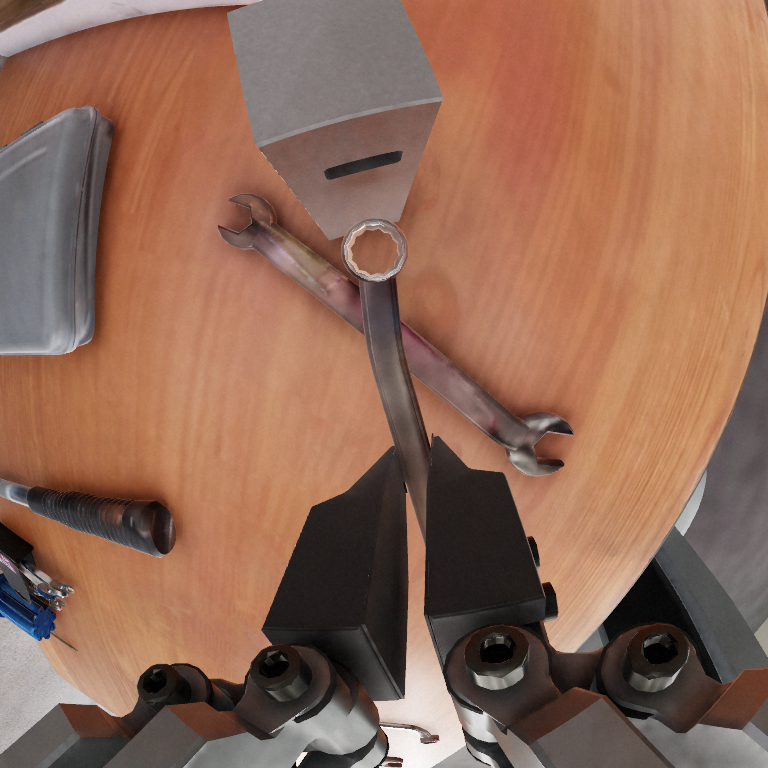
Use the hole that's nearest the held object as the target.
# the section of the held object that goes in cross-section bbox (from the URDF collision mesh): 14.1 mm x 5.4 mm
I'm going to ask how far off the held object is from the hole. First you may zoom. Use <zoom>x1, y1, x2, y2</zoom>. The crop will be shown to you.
<zoom>140, 70, 500, 430</zoom>
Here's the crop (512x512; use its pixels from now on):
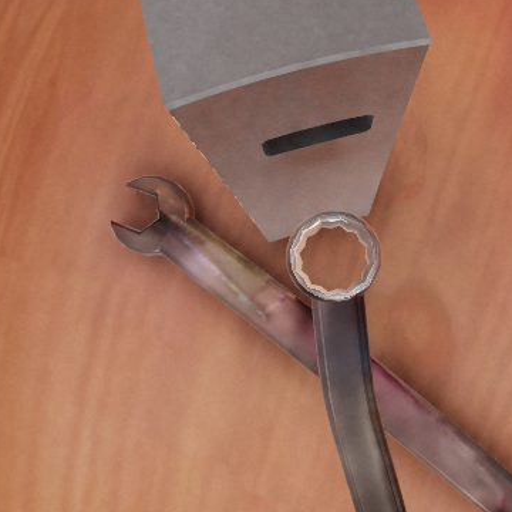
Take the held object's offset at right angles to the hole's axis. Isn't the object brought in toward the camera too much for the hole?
No
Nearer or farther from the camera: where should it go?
nearer
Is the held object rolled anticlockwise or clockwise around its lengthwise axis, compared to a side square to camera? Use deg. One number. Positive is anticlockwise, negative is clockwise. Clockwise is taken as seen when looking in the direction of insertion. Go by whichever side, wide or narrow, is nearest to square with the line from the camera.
-2
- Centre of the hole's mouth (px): (317, 135)
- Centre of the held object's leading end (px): (321, 213)
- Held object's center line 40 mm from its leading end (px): (390, 463)
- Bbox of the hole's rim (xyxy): [259, 112, 374, 157]
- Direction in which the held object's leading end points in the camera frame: [-0.27, -0.94, -0.23]
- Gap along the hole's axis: 10.9 mm
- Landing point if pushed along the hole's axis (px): (302, 149)
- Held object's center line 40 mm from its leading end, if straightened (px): (390, 463)
